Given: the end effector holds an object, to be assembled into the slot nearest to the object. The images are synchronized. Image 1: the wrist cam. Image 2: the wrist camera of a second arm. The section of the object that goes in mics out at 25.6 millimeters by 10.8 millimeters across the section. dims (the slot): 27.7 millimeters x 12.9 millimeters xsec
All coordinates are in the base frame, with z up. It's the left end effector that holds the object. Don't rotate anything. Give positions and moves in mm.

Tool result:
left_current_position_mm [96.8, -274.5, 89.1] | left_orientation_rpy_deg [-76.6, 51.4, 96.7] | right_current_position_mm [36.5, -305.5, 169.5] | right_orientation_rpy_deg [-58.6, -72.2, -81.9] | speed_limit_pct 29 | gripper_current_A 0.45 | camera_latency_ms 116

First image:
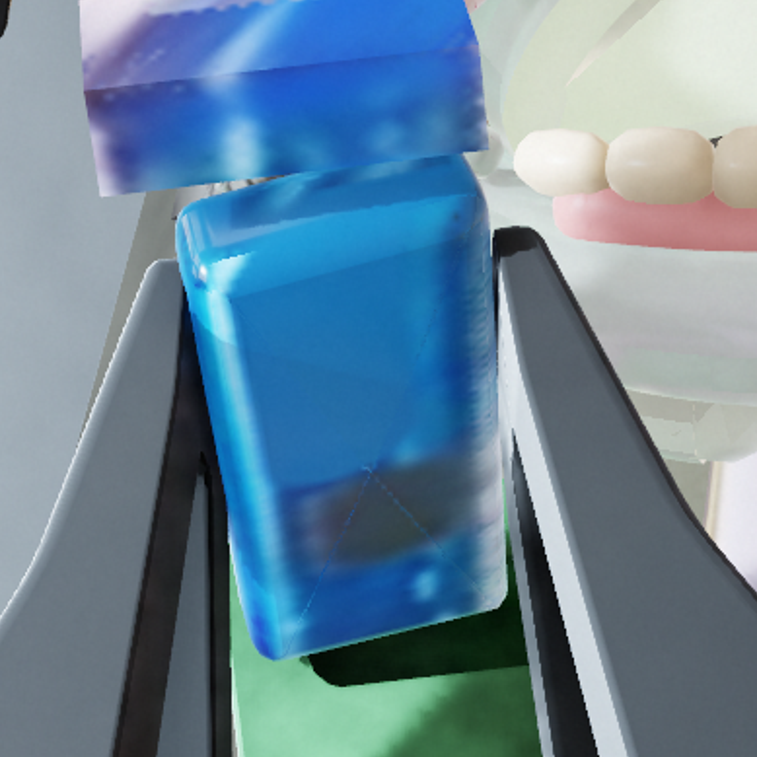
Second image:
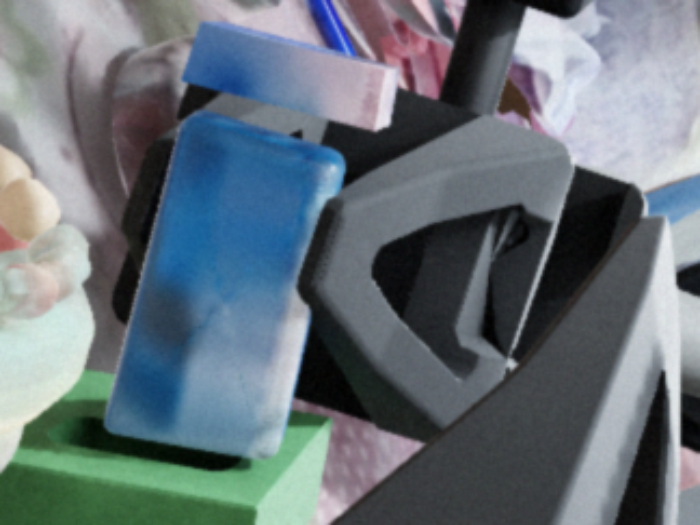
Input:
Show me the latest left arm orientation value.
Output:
[-76.6, 51.4, 96.7]
